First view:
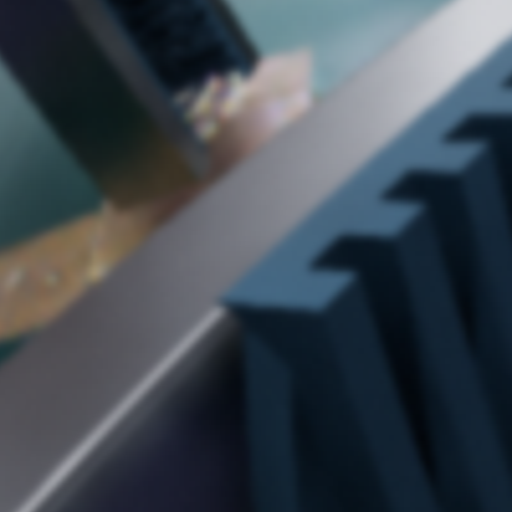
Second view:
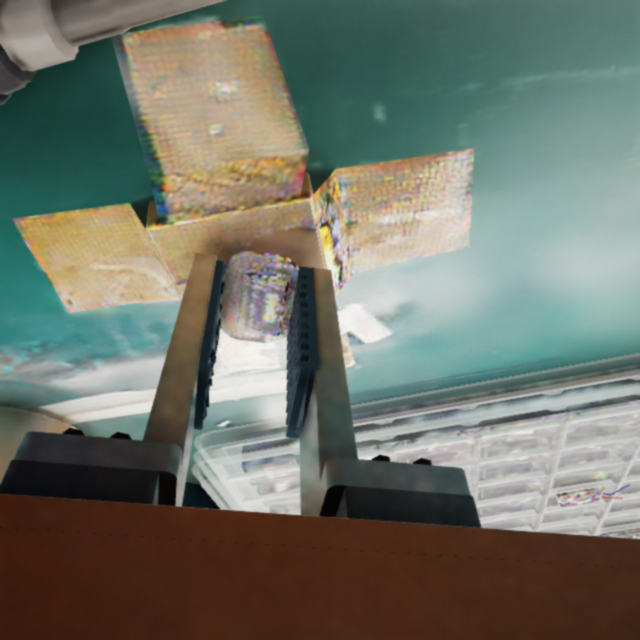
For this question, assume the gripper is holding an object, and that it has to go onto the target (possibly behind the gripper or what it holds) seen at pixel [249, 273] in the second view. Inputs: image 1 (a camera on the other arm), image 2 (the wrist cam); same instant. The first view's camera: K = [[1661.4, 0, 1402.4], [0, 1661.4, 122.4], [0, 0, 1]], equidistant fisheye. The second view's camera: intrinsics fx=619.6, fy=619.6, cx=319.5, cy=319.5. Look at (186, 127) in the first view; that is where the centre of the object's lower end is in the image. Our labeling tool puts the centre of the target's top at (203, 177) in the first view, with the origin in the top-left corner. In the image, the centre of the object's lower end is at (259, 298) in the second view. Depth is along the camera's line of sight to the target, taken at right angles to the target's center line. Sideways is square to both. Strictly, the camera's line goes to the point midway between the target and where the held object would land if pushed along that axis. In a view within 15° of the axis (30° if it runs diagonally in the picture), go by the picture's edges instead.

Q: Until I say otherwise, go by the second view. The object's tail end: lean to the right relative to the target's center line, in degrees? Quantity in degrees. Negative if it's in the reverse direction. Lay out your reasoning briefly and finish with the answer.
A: Leading end at (259, 298)
10 mm back along its center line: (258, 317)
If it were straight, that would be at (260, 326)
The difference has a component of 2.0 px to the left
At about 3.72 px/mm, that's 2.0 / 3.72 = 0.5 mm
Its tail end leans asin(0.5 / 10) = 3° that way, so its leading end points to the right
Final answer: -3

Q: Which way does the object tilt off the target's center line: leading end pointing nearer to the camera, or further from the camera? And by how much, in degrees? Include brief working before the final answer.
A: If it were straight, the object would be seen about 49° from end-on
It's seen about 30° from end-on
Its tail end leans 49 - 30 = 19° nearer to the camera, so its leading end points further from the camera
Final answer: 19° further

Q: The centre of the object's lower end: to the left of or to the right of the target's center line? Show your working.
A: Leading end at (259, 298), target at (249, 273)
Gap along the axis ≈ 10.0 mm
Pushed straight on, it lands at (257, 272)
Its miss has a component of 8.2 px to the right
Scale that way ≈ 3.44 px/mm
Offset = 8.2 / 3.44 = 2.4 mm
Final answer: right

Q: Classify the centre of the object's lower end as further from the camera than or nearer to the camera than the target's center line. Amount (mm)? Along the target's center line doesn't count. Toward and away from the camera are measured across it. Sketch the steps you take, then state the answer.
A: The second view: leading end at (259, 298), target at (249, 273)
The first view: leading end at (186, 127), target at (203, 177)
Let g be the gap along the axis, d the offset away from the second view's camera, and s the offset to the right in the second view
s ≈ 2.4 mm
In the second view it looks 7.0 mm out along the axis: 0.73 g + 0.69 d - 0.01 s = 7.0
In the first view it looks 10.0 mm out along the axis: 0.89 g - 0.21 d + 0.39 s = 10.0
Solving: g = 10.1 mm, d = -0.5 mm
Final answer: 0.5 mm nearer

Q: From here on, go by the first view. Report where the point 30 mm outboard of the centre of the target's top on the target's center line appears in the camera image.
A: (148, 44)

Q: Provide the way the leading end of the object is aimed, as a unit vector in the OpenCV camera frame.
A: [0.28, 0.70, 0.66]

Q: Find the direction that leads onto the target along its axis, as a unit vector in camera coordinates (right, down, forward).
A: [0.00, 0.83, 0.56]

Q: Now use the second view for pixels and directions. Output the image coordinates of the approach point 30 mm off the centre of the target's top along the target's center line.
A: (252, 357)

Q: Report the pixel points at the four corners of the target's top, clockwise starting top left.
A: (142, 227), (313, 195), (338, 311), (199, 336)

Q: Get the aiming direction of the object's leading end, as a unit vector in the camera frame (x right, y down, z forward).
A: [-0.06, -0.53, 0.84]

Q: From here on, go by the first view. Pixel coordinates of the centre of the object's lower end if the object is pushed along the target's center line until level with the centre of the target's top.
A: (204, 170)
